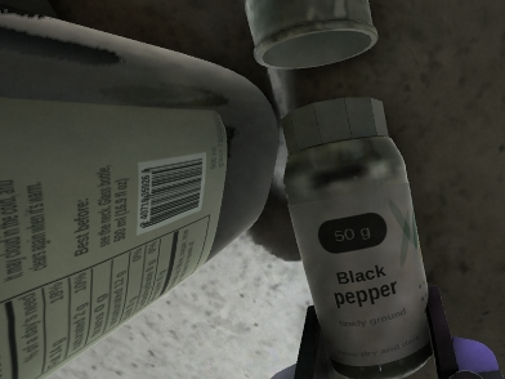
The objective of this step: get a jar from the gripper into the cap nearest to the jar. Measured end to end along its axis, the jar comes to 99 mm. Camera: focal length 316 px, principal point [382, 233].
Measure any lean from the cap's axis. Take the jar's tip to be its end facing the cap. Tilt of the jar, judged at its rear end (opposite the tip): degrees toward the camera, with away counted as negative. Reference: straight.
7°
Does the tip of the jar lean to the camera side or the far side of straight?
It leans to the far side, by 7°.
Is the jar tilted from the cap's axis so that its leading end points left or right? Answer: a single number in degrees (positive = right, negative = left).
+1
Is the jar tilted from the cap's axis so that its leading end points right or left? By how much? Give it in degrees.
Right, 1 degree
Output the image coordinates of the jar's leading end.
[332, 114]
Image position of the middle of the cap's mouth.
[317, 50]
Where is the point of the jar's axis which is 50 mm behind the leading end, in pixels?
[360, 247]
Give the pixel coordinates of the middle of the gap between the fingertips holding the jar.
[377, 306]
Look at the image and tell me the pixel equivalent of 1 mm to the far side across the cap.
0.9
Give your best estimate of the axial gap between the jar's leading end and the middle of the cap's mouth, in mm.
21.5 mm
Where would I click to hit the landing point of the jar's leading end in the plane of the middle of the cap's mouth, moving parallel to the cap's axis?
[317, 48]
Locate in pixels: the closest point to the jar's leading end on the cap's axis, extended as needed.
[332, 114]
